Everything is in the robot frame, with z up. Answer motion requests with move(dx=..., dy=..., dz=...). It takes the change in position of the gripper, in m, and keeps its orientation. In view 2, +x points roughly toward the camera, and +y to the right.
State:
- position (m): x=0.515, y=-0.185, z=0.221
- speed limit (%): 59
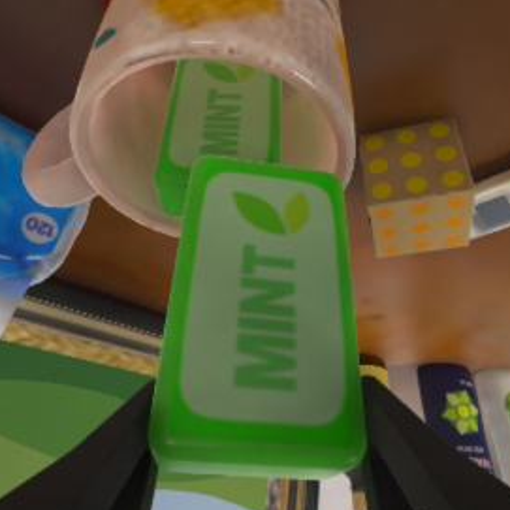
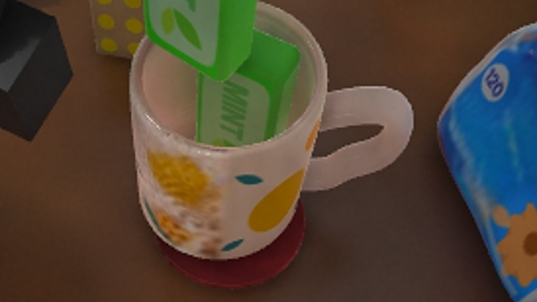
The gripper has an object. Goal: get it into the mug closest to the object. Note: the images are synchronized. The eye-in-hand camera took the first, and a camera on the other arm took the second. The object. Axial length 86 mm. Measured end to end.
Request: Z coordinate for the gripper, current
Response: 0.221

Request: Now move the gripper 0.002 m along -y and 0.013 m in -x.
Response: move(dx=-0.013, dy=-0.002, dz=0.000)
